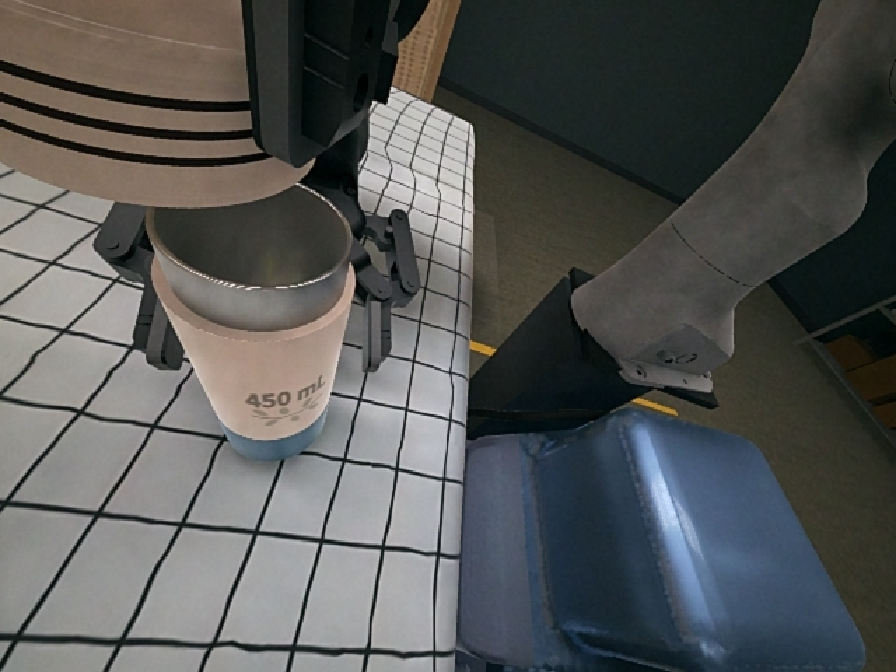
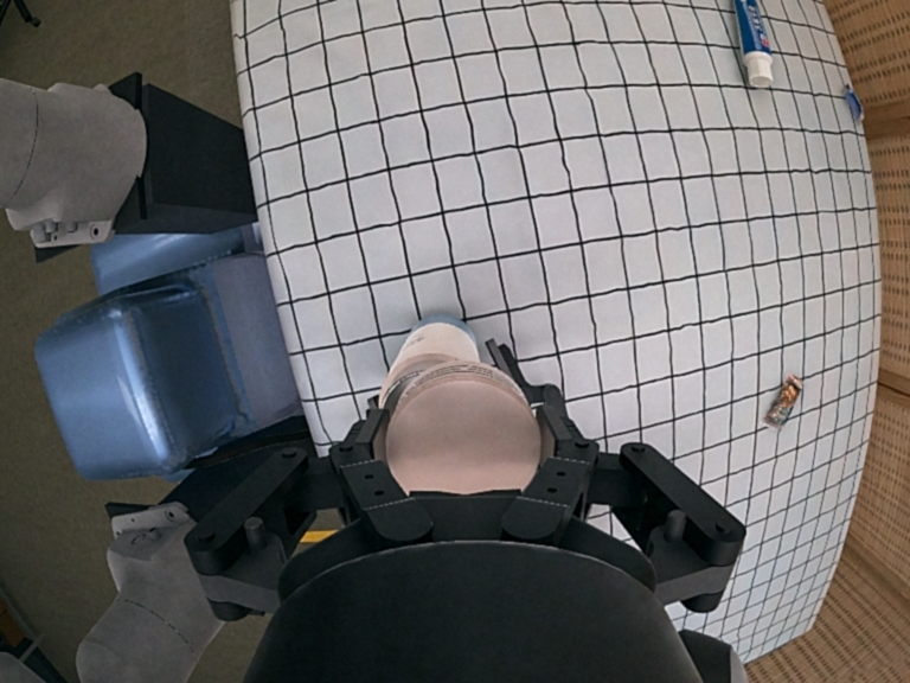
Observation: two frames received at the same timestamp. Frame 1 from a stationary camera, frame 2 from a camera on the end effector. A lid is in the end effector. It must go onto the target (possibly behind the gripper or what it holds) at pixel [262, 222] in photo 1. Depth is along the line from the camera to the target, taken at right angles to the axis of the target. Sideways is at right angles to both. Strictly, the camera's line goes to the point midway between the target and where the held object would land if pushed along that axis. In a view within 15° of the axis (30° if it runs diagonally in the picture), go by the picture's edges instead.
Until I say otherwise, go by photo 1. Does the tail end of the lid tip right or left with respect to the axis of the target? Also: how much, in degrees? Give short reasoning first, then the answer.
Leading end at (168, 114)
10 mm back along its center line: (153, 62)
If it were straight, that would be at (154, 62)
The difference has a component of 1.7 px left
At about 6.56 px/mm, that's 1.7 / 6.56 = 0.3 mm
Its tail end leans asin(0.3 / 10) = 2° that way, so its leading end points right
So: left, 2°
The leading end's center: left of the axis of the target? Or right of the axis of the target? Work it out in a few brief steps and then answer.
Leading end at (168, 114), target at (262, 222)
Gap along the axis ≈ 25.9 mm
Pushed straight on, it lands at (194, 209)
Its miss has a component of 66.0 px left
Scale that way ≈ 3.98 px/mm
Offset = 66.0 / 3.98 = 16.6 mm
So: left
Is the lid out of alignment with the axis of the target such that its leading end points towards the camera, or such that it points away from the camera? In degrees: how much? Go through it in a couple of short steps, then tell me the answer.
If it were straight, the lid would be seen about 63° from end-on
It's seen about 61° from end-on
Its tail end leans 63 - 61 = 2° towards the camera, so its leading end points away from the camera
So: away, 2°
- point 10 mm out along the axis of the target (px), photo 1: (259, 194)
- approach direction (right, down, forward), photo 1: [-0.37, 0.55, 0.75]
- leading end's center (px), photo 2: (462, 427)
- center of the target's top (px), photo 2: (431, 420)
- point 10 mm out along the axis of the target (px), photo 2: (430, 428)
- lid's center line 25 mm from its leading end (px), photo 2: (463, 450)
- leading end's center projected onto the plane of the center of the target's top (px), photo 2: (461, 407)
